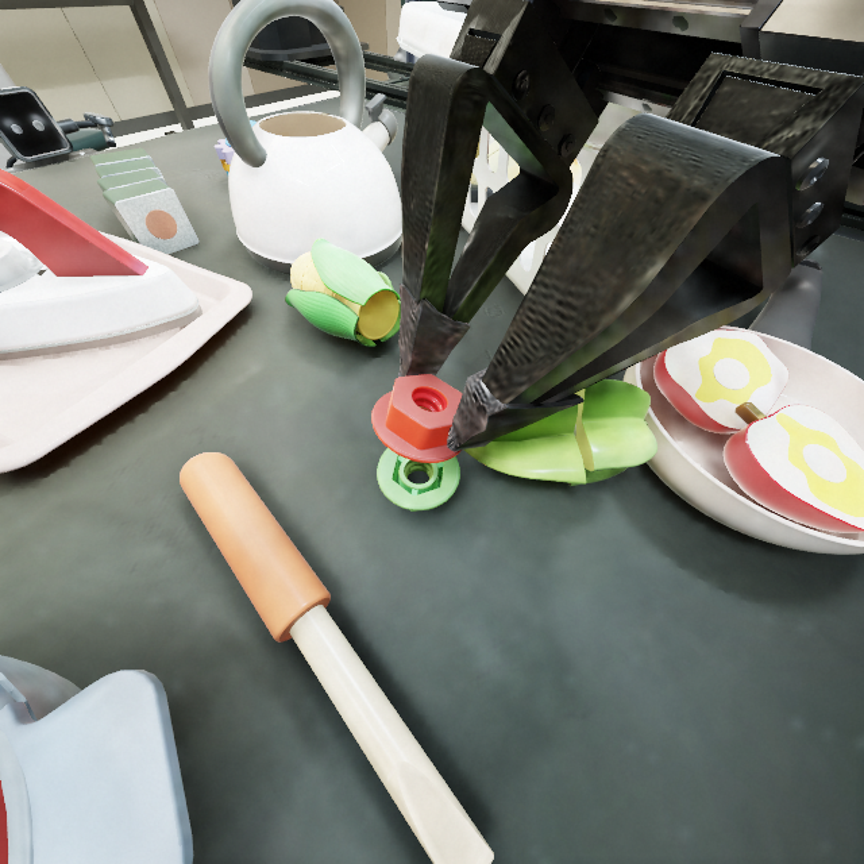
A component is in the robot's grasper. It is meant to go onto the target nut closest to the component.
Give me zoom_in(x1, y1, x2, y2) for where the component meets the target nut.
zoom_in(280, 370, 470, 560)
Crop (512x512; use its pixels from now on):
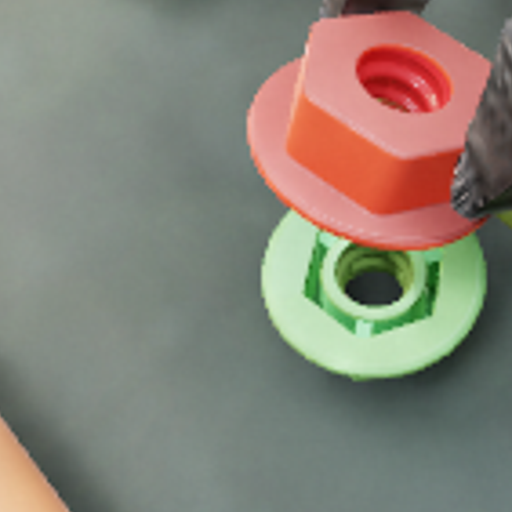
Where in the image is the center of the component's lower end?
[377, 149]
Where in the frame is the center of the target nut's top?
[375, 267]
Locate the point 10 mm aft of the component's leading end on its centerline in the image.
[398, 95]
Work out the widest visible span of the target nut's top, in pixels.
224
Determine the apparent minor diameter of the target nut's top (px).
198
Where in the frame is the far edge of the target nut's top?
[377, 174]
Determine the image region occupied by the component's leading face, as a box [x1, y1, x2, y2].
[246, 60, 501, 254]
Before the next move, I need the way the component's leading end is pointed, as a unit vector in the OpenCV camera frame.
[-0.28, 0.66, 0.70]
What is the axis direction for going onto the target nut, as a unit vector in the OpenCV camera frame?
[-0.05, 0.57, 0.82]
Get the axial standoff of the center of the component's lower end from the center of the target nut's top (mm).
26
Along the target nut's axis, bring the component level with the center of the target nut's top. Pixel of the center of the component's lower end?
[375, 248]
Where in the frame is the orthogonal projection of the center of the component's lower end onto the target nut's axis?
[377, 170]
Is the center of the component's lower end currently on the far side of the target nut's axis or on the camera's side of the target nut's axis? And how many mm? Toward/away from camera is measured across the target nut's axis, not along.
3 mm to the far side
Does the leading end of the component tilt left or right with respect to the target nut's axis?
Left
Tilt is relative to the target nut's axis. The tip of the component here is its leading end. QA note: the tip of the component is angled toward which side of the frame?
Left
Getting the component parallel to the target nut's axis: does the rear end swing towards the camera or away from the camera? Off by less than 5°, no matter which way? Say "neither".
Towards
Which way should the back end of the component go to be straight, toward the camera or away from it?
Toward the camera, by 9°.
